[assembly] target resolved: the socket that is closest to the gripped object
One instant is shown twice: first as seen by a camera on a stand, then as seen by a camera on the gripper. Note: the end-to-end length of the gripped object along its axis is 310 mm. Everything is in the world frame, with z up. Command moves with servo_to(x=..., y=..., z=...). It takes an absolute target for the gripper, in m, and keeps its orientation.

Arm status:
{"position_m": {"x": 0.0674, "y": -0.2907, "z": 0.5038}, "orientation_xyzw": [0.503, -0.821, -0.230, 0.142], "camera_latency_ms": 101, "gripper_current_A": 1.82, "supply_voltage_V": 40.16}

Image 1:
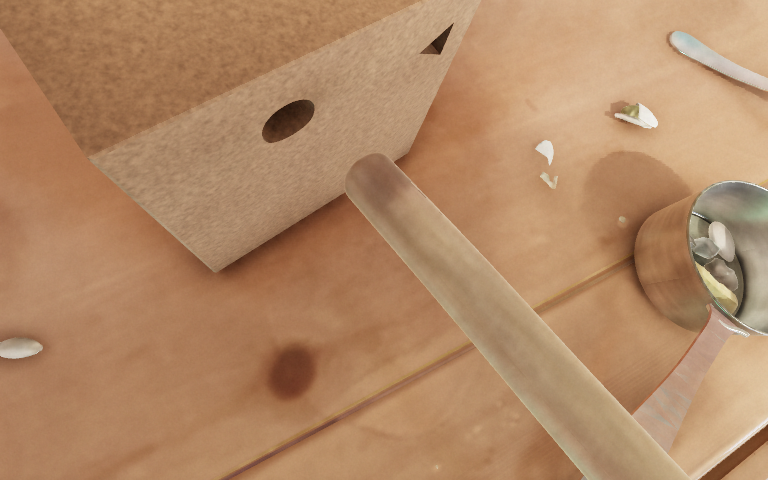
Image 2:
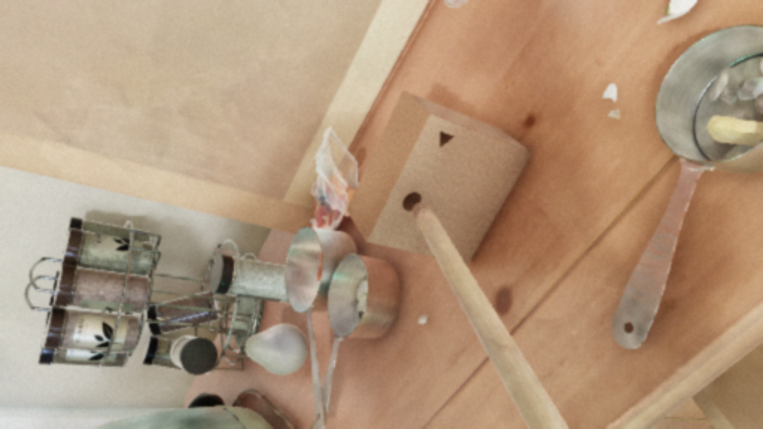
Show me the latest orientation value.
[0.503, -0.821, -0.230, 0.142]
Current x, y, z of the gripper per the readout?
{"x": 0.0674, "y": -0.2907, "z": 0.5038}
